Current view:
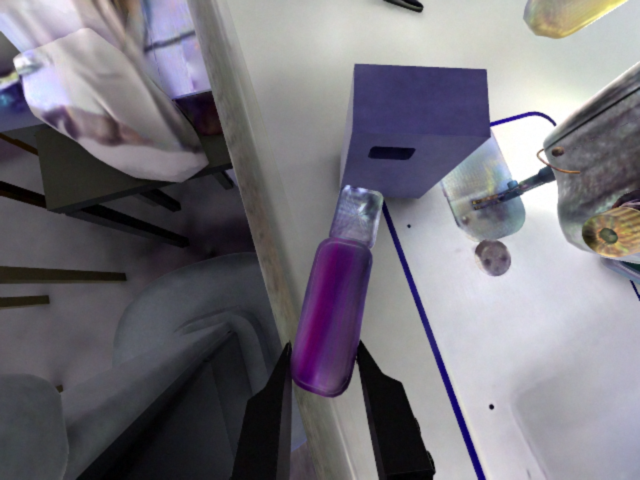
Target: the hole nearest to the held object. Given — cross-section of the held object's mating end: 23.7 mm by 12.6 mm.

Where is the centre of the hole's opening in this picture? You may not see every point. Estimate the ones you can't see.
(390, 153)

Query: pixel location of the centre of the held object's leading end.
(361, 191)

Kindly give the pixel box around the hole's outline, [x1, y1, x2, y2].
[367, 146, 417, 160]

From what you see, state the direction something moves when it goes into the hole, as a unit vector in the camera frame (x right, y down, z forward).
[0.05, -0.98, 0.17]

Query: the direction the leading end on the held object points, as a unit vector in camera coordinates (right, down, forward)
[0.23, -0.94, 0.26]

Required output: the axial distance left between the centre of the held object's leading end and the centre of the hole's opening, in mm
26 mm

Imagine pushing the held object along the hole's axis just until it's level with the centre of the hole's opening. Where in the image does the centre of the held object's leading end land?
(363, 147)

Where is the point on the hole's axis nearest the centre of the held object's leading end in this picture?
(390, 196)

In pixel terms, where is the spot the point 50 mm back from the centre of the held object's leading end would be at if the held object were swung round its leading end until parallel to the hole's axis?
(359, 284)

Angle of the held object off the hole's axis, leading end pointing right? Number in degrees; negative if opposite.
9

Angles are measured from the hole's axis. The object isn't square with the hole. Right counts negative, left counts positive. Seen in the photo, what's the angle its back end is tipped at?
9°

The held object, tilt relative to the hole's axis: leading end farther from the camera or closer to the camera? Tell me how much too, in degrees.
Farther, 8°

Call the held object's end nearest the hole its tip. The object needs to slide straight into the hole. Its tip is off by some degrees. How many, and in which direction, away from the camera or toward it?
8 degrees, away from the camera.

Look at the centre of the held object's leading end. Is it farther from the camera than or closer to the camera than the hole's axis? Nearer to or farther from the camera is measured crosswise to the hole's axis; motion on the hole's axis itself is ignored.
Closer

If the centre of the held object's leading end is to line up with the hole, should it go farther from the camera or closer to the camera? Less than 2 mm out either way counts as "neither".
Farther

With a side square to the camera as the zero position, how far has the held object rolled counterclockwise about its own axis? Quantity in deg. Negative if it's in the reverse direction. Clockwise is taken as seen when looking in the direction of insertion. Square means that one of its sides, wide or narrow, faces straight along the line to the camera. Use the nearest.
-2

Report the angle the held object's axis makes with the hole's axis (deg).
12°
